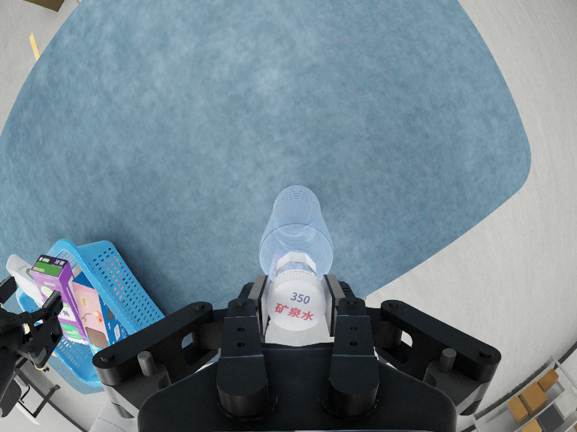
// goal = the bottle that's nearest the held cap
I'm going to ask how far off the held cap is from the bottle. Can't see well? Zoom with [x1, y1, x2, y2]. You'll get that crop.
[240, 240, 340, 340]
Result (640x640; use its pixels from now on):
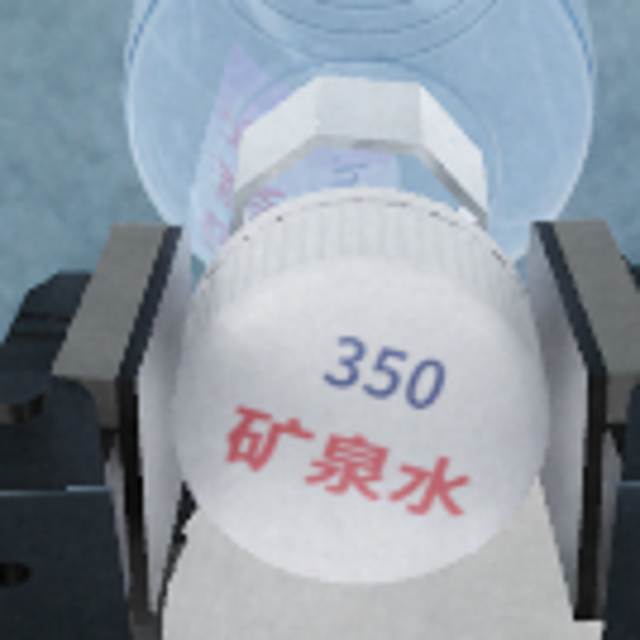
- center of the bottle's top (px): [356, 250]
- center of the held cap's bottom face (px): [360, 347]
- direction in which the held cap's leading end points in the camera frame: [0.02, -0.17, 0.99]
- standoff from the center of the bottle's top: 13.8 mm
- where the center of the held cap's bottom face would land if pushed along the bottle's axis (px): [361, 269]
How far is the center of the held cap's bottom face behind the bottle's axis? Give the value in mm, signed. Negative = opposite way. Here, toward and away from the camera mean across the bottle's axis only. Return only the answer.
2.3
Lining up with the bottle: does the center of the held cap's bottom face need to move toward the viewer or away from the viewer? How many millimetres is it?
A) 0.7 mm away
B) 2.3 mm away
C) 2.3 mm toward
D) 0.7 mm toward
C
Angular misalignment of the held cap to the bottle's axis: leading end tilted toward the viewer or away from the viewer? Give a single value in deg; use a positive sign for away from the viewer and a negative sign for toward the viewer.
8
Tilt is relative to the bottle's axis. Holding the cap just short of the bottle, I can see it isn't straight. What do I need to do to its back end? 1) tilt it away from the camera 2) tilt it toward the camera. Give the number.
1
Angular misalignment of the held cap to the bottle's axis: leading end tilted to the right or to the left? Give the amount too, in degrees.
left, 1 deg
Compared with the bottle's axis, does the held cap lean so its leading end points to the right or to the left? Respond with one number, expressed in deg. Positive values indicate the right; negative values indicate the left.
-1
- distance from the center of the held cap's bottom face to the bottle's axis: 2.4 mm
